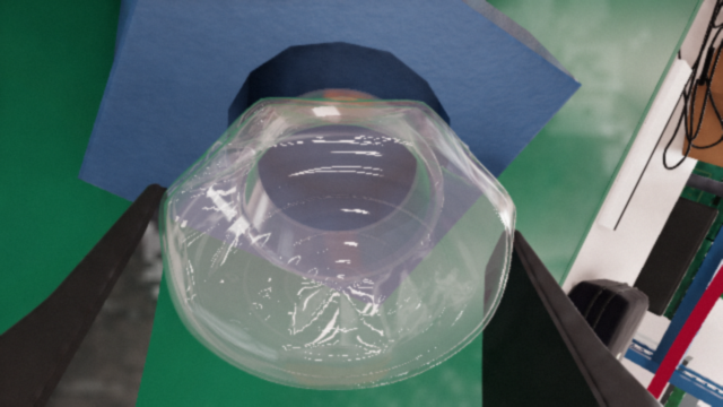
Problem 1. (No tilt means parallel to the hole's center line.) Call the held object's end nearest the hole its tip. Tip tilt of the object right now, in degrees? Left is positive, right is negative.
+3°
